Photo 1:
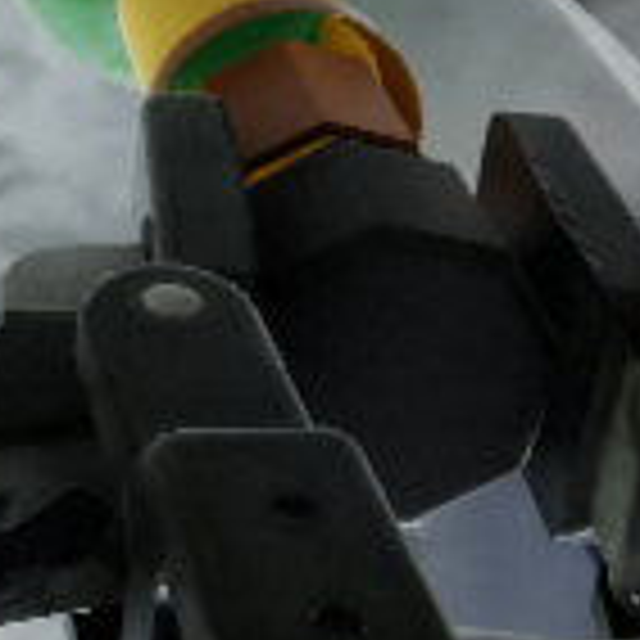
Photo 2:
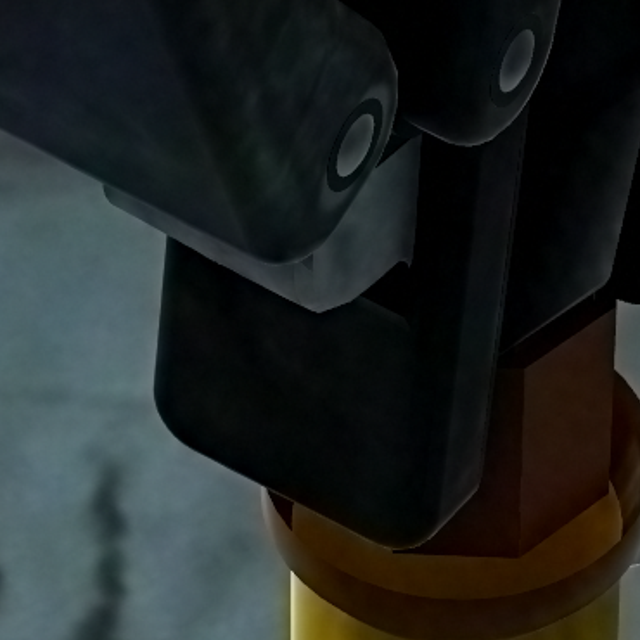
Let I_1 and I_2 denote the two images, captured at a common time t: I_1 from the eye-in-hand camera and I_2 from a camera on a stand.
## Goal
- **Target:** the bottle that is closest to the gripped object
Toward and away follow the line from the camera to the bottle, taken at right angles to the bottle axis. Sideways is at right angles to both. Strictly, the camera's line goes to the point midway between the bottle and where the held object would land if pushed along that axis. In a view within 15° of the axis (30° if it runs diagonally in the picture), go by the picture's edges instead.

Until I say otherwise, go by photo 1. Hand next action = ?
Tilt the gripped object's back end 7° away from the camera, pivoting on its leading end. Move the gripped object 3.3 mm toward the camera. Then push it straight on.
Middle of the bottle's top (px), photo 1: (328, 231)
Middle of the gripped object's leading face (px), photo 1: (346, 274)
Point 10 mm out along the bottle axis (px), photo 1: (356, 289)
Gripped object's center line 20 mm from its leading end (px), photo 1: (391, 379)
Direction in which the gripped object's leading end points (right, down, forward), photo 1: [-0.01, -0.37, 0.93]
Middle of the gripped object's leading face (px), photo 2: (412, 226)
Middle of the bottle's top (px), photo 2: (462, 256)
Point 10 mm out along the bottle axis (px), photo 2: (464, 147)
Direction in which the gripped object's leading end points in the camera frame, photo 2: [-0.11, 0.74, 0.67]
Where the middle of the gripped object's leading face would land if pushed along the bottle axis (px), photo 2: (412, 252)
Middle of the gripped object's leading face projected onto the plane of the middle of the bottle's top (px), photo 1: (340, 260)

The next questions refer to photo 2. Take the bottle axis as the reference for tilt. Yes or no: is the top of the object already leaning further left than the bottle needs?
no

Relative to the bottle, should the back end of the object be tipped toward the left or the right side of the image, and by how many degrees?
Toward the left side, 7 degrees
